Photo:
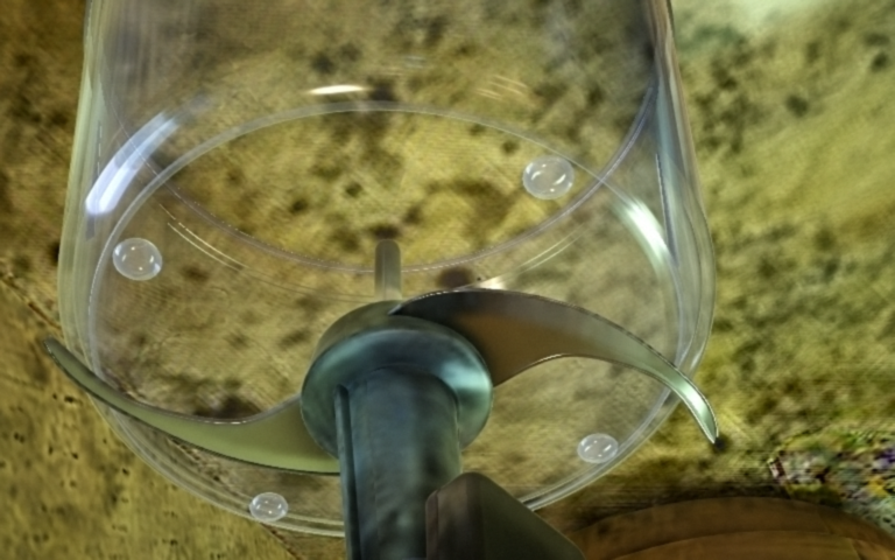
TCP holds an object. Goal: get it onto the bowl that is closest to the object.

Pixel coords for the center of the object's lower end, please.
(395, 365)
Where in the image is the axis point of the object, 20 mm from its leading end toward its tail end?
(399, 449)
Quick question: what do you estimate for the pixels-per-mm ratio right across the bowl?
6.0
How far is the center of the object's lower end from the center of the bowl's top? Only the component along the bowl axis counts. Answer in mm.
6 mm
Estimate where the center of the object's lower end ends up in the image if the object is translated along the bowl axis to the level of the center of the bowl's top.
(394, 336)
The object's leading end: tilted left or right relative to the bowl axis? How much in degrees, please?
1° left
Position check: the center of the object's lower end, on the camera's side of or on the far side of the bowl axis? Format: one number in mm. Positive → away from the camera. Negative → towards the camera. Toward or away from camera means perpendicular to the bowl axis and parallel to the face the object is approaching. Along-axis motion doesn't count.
-6
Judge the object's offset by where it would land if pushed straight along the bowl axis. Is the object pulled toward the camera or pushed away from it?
pulled
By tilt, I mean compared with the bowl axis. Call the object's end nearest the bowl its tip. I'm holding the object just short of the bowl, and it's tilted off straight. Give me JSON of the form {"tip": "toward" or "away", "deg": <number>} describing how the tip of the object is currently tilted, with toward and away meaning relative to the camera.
{"tip": "away", "deg": 10}
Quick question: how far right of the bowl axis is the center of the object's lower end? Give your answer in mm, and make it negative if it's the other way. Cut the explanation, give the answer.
0
